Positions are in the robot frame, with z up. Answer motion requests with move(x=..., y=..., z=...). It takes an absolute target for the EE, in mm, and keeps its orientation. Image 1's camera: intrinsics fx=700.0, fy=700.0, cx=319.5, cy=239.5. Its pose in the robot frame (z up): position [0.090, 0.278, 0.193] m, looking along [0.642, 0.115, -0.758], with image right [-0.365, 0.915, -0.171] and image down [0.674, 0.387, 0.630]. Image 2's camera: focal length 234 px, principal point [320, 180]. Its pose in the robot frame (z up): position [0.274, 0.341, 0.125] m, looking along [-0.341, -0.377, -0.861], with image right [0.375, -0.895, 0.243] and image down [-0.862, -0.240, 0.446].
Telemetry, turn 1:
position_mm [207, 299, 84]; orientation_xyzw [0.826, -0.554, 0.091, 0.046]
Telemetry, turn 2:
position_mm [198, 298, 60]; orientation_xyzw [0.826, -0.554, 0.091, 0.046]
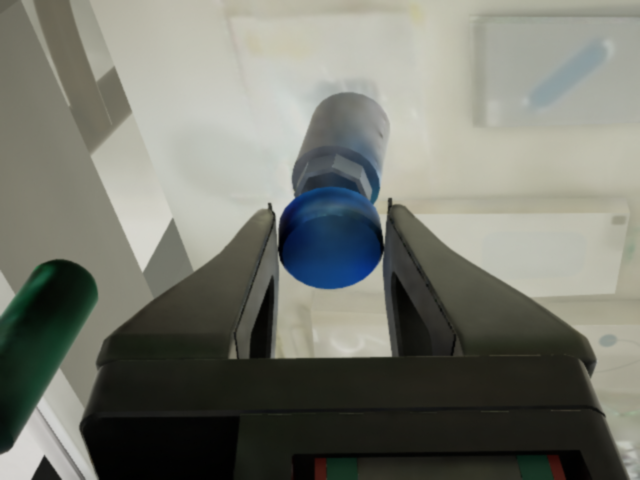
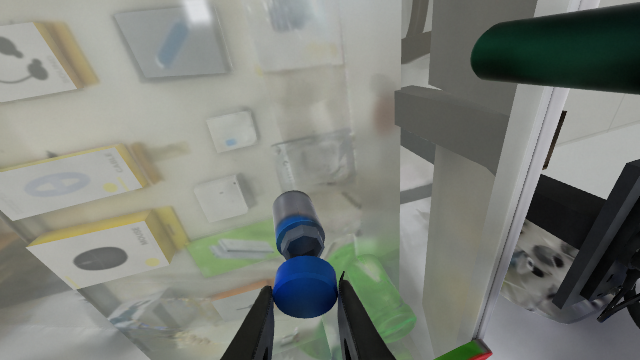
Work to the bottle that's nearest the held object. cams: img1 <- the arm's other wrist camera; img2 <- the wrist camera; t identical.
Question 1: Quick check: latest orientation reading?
[0.826, -0.554, 0.091, 0.046]

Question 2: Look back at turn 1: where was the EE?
[207, 299, 84]

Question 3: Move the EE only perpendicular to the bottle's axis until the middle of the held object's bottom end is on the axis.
move(x=200, y=297, z=60)

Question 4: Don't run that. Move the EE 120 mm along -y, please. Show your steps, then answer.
Now at [198, 298, 60]
Move by [0, -120, 0]
x: 198 + 0 = 198
y: 298 - 120 = 178
z: 60 + 0 = 60
Final answer: move(x=198, y=178, z=60)
